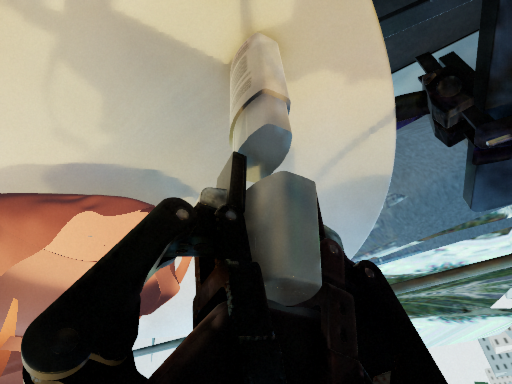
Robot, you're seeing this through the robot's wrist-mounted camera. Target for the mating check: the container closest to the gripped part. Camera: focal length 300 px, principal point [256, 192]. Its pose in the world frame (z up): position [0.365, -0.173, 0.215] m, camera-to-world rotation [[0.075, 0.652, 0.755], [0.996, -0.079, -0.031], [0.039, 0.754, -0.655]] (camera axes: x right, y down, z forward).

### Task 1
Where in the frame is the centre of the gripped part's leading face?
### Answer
[272, 200]
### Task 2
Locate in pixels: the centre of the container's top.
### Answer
[260, 156]
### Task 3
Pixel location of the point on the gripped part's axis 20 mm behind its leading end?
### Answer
[271, 240]
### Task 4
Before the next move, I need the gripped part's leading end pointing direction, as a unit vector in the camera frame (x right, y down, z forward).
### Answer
[0.05, -0.83, 0.56]
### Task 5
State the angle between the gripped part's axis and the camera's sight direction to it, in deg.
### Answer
58°
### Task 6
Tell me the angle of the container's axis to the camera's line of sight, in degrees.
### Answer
42°
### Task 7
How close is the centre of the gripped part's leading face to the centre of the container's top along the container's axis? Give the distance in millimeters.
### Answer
27.7 mm
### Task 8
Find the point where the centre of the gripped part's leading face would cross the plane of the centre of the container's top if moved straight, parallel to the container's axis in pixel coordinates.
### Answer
[268, 159]
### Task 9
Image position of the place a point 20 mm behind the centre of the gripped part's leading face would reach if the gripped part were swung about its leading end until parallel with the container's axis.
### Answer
[276, 238]
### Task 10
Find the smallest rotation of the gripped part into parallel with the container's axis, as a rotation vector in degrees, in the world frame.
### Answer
[-6, -7, 0]
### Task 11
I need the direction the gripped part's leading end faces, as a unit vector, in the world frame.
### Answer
[-0.11, 0.10, -0.99]
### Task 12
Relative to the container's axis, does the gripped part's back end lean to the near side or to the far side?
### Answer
Far side
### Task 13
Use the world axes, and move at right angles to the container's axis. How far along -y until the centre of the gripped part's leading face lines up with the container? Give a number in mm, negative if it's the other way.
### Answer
4.2
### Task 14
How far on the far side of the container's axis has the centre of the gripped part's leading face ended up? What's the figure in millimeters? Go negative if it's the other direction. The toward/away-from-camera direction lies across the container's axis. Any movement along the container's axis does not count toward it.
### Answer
3.0
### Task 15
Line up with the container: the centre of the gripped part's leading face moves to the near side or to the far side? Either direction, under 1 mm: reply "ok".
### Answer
Near side
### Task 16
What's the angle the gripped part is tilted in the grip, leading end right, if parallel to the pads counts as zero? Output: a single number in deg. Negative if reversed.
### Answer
-3
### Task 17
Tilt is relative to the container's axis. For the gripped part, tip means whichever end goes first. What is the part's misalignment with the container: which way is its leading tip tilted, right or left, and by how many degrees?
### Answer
Right, 6 degrees
